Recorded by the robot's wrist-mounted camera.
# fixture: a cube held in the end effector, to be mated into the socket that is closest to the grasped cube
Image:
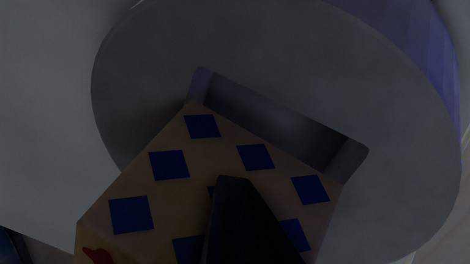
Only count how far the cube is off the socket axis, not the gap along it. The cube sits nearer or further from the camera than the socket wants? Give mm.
Further, 10.7 mm.
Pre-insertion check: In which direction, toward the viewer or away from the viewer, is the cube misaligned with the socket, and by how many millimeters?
Away from the viewer, 10.7 mm
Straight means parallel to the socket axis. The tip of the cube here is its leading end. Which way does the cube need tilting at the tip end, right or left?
Left
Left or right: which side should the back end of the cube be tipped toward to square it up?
Right
